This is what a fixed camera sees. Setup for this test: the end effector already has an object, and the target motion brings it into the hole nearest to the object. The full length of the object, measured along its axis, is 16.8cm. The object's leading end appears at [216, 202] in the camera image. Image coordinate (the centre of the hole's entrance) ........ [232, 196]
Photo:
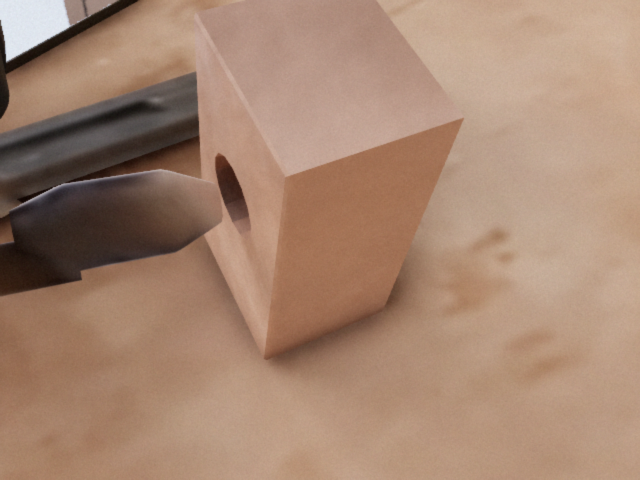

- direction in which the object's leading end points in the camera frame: [0.92, -0.20, 0.35]
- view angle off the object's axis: 77.0°
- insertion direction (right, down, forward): [0.89, -0.33, 0.32]
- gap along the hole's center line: 3.3 mm
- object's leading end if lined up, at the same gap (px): [218, 201]
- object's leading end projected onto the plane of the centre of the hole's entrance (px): [231, 198]
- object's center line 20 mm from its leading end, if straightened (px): [127, 232]

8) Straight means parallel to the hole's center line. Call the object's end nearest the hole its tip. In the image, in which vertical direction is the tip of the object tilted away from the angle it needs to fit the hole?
Down

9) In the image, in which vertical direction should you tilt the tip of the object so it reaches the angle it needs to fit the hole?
Up

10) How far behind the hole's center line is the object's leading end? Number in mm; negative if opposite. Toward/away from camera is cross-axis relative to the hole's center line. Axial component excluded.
1.7
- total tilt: 8.0°
